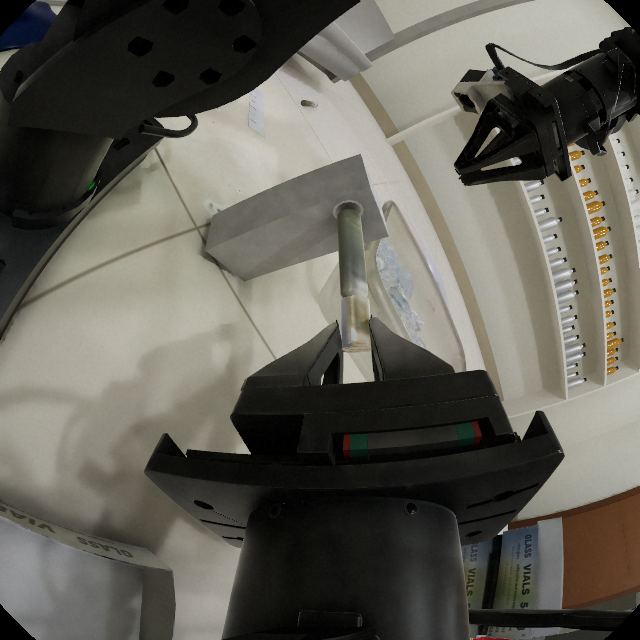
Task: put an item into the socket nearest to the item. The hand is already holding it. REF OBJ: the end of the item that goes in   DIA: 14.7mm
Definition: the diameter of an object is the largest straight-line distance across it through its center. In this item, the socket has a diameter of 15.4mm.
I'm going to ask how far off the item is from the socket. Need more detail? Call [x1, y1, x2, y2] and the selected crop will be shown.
[280, 160, 410, 290]
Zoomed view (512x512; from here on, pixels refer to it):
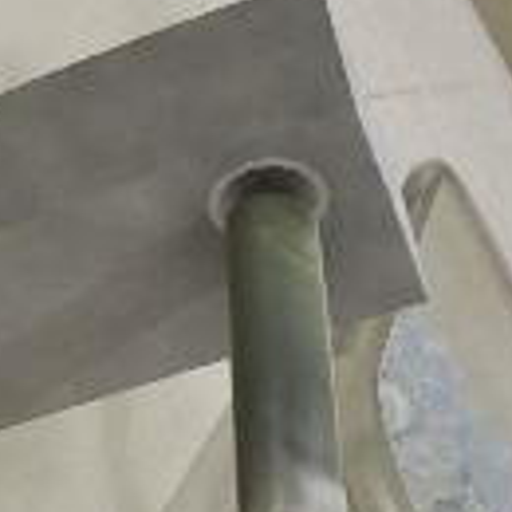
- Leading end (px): [269, 219]
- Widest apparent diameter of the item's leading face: 94 px
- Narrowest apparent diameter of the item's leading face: 58 px
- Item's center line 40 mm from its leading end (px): [287, 447]
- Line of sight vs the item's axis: 51 degrees
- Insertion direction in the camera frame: [-0.06, -0.90, 0.43]
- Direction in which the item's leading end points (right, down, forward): [-0.01, -0.95, 0.32]
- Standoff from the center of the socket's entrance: 1 mm
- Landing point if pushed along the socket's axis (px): [268, 213]
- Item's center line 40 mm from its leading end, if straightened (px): [302, 429]
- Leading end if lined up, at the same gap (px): [269, 208]

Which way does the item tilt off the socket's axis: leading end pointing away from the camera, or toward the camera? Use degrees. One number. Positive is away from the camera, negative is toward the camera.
-6

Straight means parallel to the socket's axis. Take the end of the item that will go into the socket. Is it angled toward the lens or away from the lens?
Toward the lens

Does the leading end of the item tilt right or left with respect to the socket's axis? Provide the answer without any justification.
Right

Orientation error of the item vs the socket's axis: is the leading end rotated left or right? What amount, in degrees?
Right, 4 degrees
